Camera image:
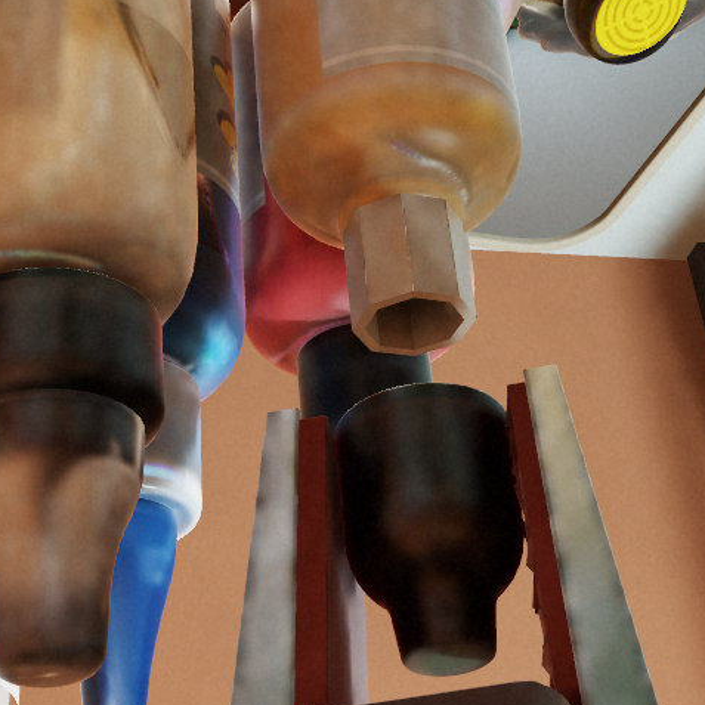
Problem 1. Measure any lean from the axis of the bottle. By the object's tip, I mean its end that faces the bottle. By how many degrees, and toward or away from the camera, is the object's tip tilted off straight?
3 degrees, away from the camera.
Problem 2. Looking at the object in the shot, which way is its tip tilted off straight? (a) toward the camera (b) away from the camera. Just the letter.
b
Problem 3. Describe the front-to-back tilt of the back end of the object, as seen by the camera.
Leaning toward the camera
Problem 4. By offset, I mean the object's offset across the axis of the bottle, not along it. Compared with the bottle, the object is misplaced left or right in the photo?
Left
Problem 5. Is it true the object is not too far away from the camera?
Yes
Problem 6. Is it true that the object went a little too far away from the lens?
No
